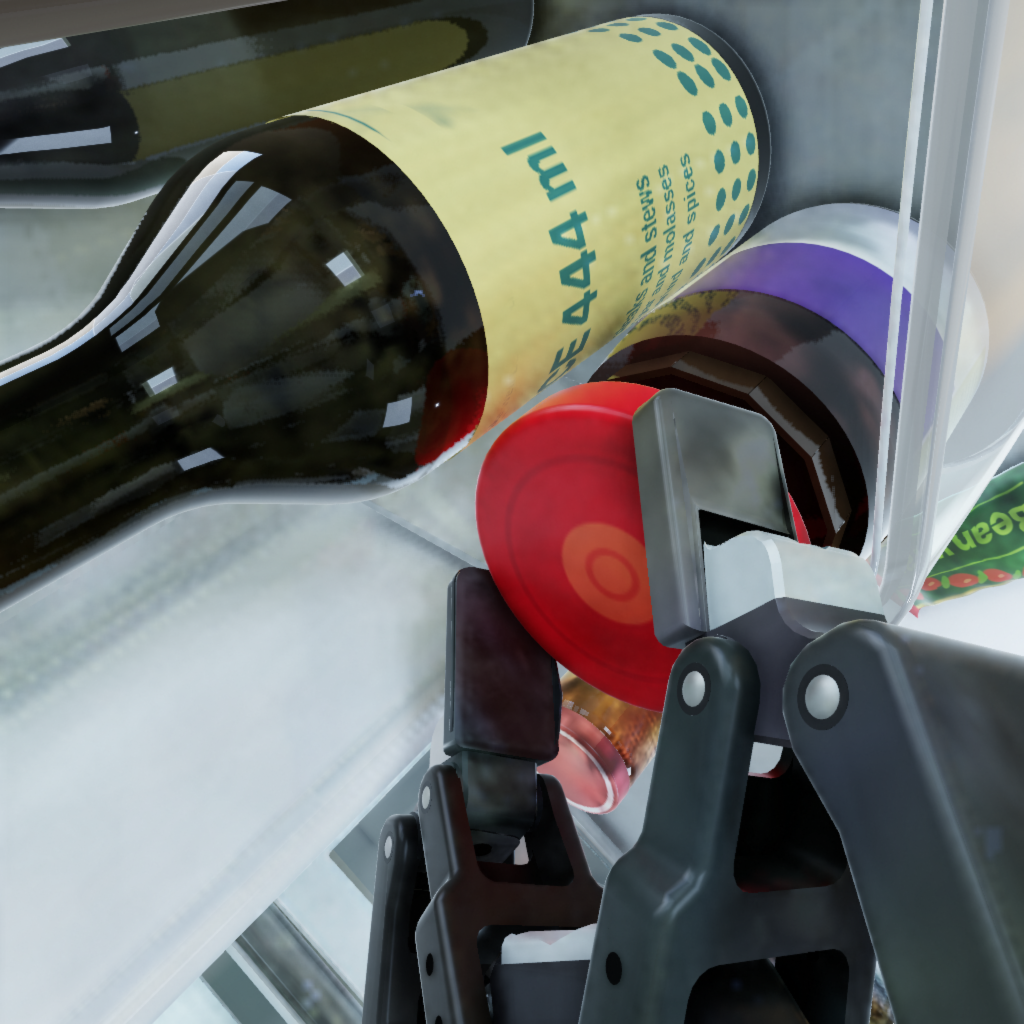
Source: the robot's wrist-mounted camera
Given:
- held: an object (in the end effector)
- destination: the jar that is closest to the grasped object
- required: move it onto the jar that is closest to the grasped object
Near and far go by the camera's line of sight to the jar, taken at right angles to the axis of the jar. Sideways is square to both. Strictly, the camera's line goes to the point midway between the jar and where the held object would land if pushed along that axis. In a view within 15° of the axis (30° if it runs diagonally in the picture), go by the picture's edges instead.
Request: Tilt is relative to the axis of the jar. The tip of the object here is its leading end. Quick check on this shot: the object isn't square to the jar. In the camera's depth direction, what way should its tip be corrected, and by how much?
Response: Toward the camera, 4°

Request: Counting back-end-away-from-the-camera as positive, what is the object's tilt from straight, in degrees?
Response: -4 degrees

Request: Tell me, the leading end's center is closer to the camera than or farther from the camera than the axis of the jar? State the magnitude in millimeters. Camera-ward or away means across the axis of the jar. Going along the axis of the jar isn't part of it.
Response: closer, 0.1 mm
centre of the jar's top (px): (686, 504)
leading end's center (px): (642, 543)
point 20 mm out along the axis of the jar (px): (631, 559)
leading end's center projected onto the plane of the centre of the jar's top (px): (683, 501)
